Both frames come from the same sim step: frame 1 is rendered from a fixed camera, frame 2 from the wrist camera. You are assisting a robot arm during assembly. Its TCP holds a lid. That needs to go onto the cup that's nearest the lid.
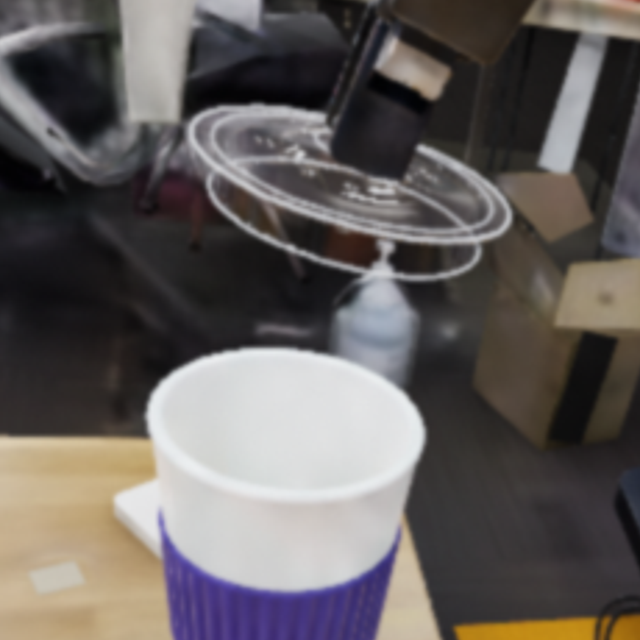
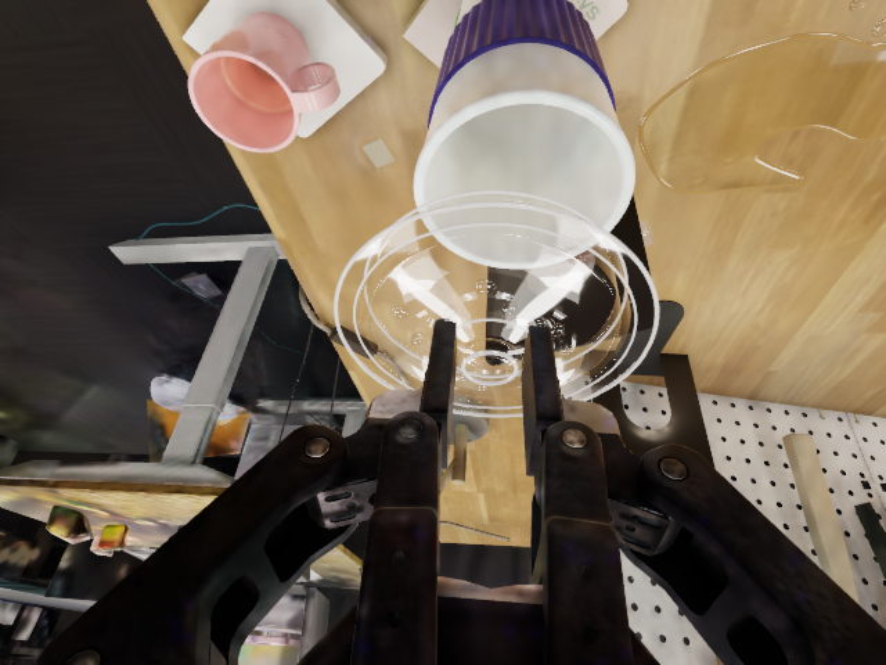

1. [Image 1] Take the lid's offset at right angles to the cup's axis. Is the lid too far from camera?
Yes

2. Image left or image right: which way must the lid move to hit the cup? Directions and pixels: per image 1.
Image left

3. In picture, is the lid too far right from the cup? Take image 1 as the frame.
Yes

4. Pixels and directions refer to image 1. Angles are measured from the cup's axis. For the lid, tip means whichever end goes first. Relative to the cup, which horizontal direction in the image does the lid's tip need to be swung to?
Right
